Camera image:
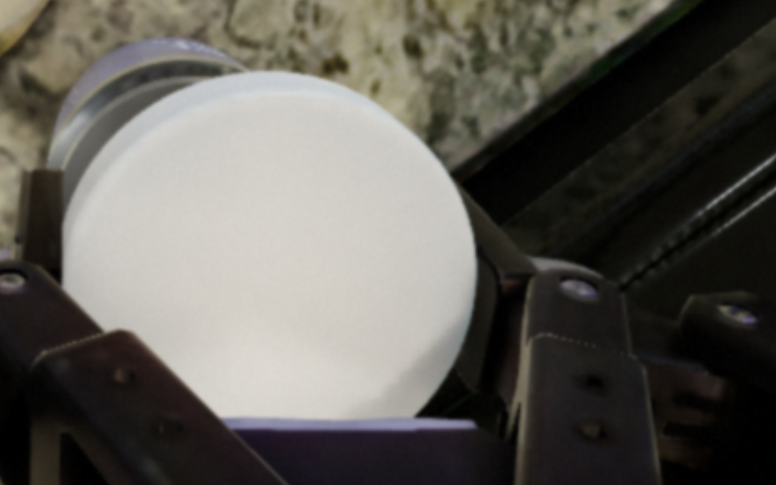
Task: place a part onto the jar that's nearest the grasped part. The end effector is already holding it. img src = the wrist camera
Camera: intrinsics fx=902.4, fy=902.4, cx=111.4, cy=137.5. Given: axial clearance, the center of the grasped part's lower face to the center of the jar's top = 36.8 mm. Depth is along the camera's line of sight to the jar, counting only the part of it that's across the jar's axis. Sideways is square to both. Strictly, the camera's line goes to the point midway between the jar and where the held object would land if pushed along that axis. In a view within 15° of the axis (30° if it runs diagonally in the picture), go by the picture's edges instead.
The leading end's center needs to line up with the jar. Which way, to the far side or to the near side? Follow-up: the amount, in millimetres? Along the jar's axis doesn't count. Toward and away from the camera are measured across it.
0.0 mm
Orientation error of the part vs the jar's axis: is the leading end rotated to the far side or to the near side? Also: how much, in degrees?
5° to the near side
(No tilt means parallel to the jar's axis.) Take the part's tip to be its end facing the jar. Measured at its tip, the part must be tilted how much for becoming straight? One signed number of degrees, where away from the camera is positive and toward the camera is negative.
+5°
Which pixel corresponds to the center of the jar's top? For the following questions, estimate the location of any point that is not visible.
(195, 224)
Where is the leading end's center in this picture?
(256, 268)
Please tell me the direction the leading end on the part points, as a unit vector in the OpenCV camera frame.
[-0.06, -0.26, 0.96]
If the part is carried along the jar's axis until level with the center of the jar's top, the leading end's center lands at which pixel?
(221, 210)
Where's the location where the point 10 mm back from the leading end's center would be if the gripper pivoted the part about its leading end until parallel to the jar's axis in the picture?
(269, 290)
